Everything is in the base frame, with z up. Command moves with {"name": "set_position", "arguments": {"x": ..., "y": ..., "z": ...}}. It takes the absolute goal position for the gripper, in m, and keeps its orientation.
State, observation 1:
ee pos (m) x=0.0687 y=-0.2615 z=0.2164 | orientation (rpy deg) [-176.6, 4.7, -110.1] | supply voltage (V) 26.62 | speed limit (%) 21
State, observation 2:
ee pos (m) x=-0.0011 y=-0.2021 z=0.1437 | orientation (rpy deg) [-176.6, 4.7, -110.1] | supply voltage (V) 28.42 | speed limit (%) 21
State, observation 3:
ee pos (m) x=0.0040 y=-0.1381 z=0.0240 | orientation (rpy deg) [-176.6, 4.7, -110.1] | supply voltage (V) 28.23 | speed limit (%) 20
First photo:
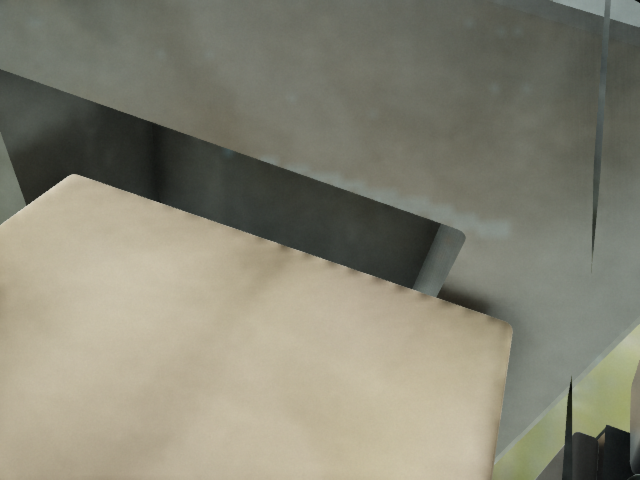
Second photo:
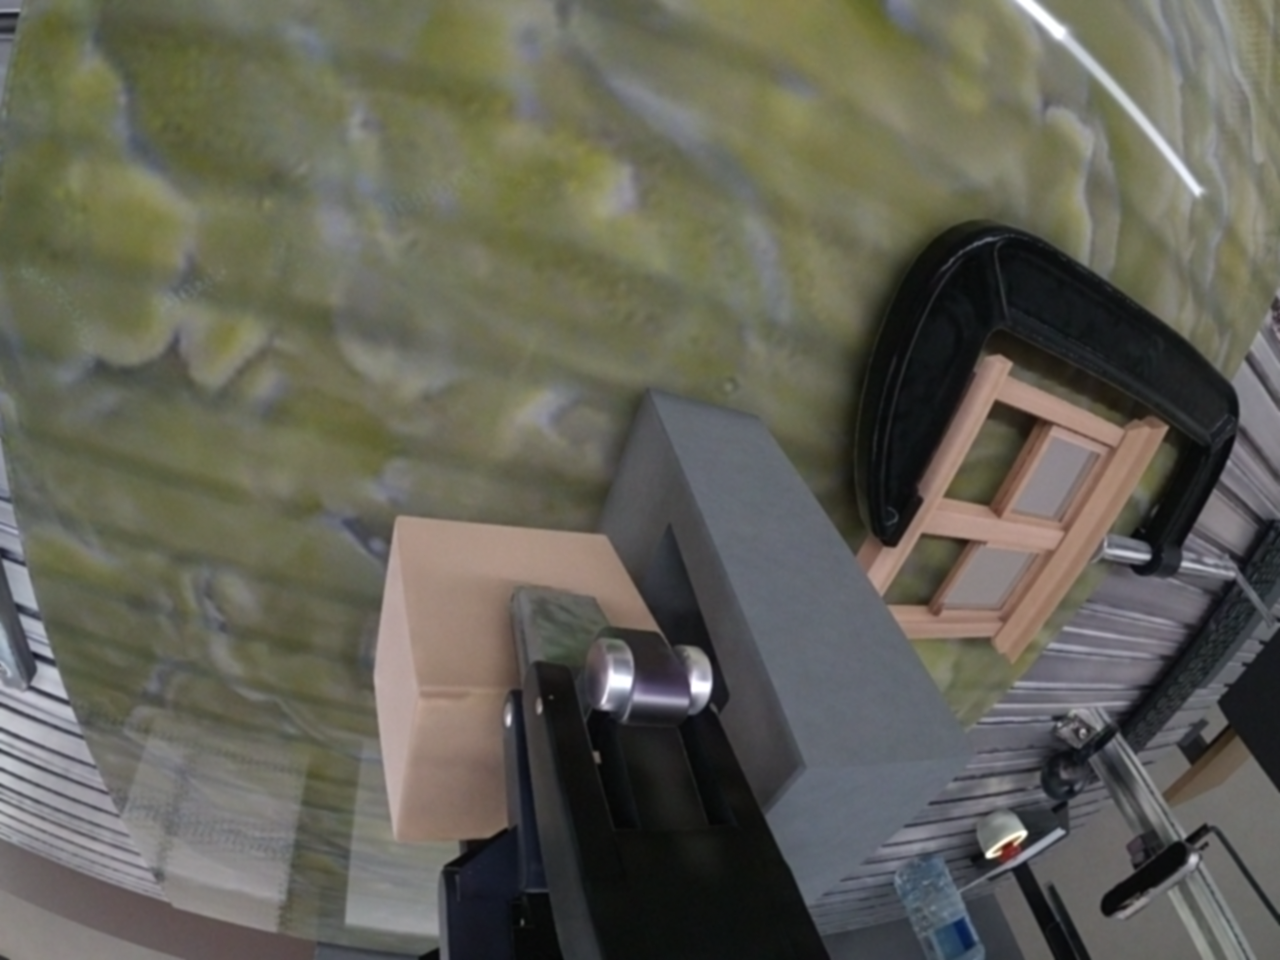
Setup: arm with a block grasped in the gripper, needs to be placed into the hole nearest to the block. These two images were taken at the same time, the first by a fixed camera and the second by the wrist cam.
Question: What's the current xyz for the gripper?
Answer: x=0.0040 y=-0.1381 z=0.0240
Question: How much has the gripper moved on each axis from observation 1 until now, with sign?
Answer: x=-0.0647 y=0.1234 z=-0.1924
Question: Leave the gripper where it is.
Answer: {"name": "set_position", "arguments": {"x": 0.0040, "y": -0.1381, "z": 0.0240}}
